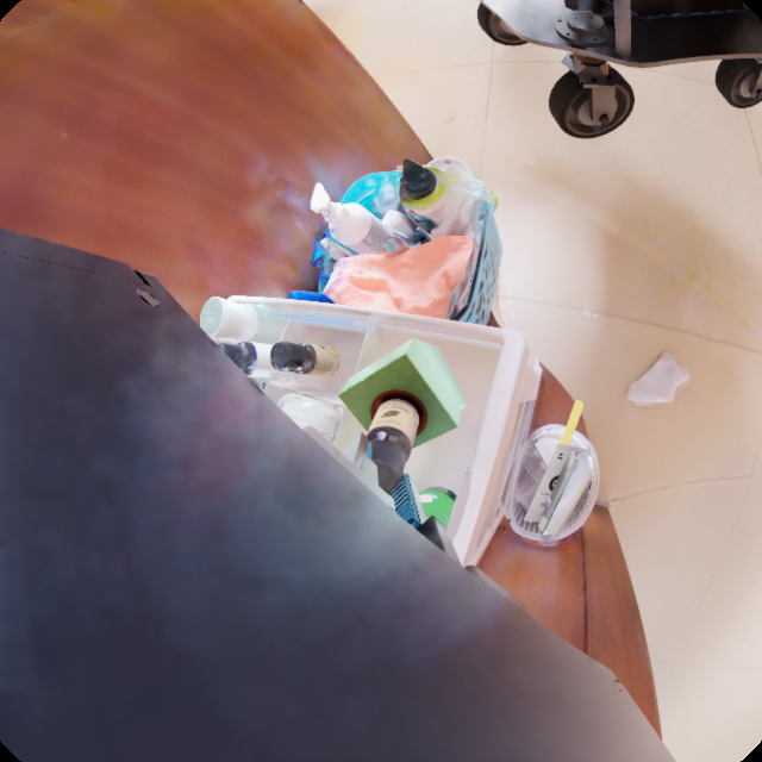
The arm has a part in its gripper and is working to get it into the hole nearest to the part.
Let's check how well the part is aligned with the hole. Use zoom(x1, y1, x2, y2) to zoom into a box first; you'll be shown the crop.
zoom(300, 370, 440, 510)
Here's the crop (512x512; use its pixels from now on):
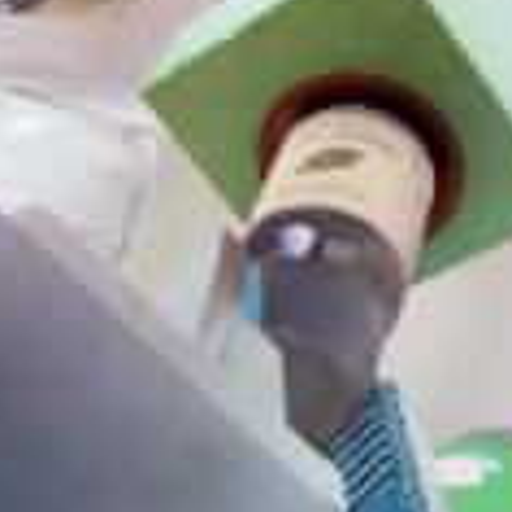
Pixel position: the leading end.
[356, 174]
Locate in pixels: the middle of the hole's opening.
[359, 167]
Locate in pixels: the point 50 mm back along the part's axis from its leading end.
[290, 363]
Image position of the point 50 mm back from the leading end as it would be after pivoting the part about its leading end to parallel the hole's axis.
[274, 385]
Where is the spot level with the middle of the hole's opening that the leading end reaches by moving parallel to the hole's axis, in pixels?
[360, 164]
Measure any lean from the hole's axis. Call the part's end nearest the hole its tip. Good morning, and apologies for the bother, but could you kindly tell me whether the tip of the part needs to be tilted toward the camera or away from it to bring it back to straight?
Toward
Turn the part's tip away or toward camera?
toward
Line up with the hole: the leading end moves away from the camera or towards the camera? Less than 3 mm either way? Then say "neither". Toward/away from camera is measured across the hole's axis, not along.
neither
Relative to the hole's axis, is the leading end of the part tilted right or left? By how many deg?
Left, 1 degree
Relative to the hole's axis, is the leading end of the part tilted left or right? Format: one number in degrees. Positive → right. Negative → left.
-1
